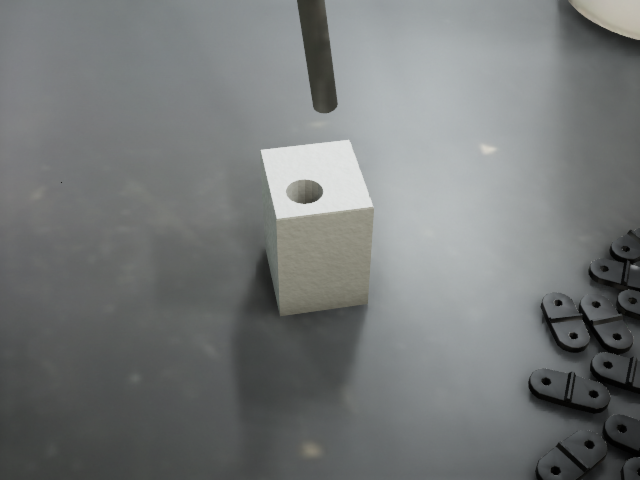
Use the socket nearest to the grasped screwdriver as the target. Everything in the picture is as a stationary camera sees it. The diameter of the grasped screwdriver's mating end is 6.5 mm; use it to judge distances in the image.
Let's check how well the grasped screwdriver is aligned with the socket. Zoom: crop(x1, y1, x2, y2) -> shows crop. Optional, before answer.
crop(130, 0, 410, 280)
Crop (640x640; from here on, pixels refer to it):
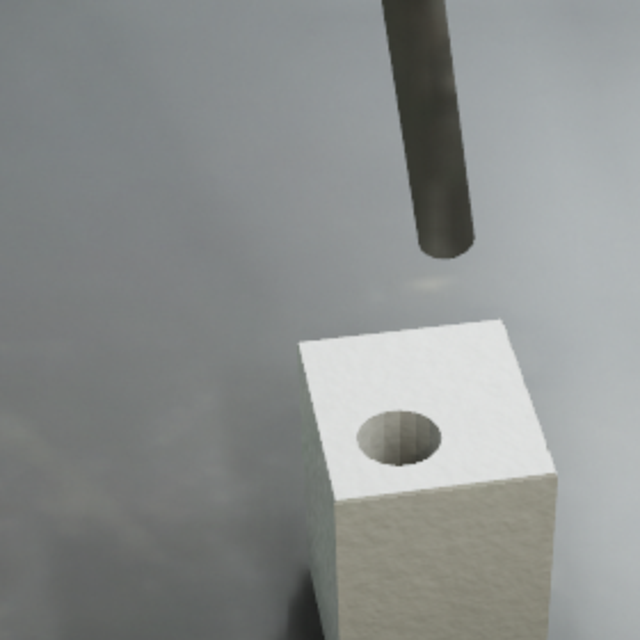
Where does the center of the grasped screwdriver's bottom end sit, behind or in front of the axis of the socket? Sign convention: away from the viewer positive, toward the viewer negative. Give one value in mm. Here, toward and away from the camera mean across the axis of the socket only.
3
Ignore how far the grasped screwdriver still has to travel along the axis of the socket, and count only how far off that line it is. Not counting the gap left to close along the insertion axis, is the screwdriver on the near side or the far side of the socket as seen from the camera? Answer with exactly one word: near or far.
far
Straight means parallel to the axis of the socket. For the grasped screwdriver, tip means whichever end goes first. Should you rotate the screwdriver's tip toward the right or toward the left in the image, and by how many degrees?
Toward the left, 6.9°
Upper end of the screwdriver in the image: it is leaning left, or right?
left
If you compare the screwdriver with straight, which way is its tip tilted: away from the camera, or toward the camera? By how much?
Away from the camera, 3.7 degrees
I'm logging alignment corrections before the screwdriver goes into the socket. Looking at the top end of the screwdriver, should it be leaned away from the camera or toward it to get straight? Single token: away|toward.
away
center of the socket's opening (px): (399, 437)
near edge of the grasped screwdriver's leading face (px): (447, 262)
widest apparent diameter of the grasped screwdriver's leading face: 57 px
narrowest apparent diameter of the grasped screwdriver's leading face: 35 px
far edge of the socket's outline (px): (399, 409)
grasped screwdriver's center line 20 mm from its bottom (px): (427, 101)
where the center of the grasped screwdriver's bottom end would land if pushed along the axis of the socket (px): (444, 420)
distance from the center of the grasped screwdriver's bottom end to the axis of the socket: 7 mm
